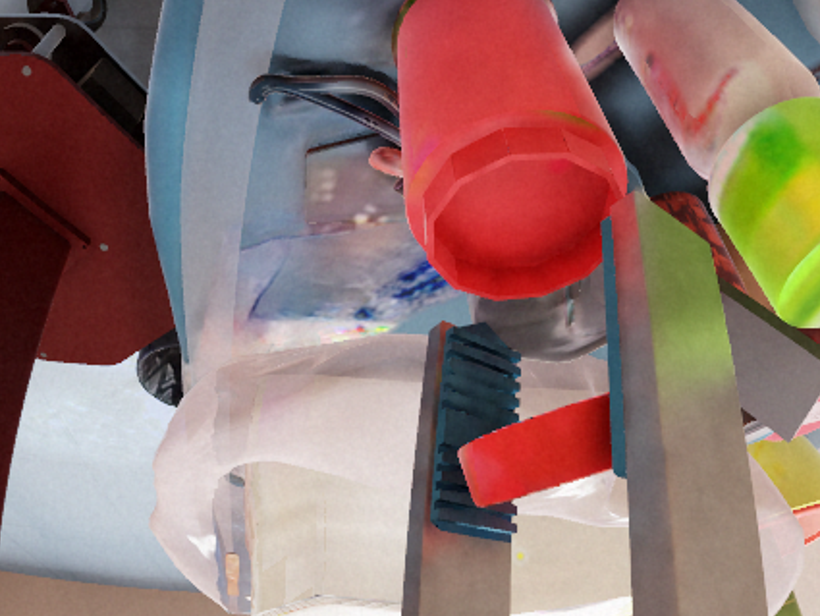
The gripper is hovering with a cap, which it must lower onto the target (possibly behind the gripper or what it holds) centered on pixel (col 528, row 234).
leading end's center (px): (573, 414)
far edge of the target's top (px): (544, 295)
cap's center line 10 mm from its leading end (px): (589, 463)
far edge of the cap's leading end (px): (574, 422)
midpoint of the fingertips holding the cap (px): (555, 295)
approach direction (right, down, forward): [-0.23, -0.79, 0.57]
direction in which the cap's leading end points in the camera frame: [-0.31, -0.92, 0.24]
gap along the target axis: 31.1 mm
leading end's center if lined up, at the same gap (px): (563, 364)
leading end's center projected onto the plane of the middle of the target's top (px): (540, 293)

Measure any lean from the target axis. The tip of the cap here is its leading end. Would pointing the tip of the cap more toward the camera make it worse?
Yes

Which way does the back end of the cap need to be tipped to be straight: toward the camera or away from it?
The back end needs to be tipped toward the camera.

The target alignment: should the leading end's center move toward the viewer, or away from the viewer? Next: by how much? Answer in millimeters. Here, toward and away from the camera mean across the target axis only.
19.5 mm toward

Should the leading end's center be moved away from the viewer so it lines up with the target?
no

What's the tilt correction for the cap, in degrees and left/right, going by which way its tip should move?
3° right
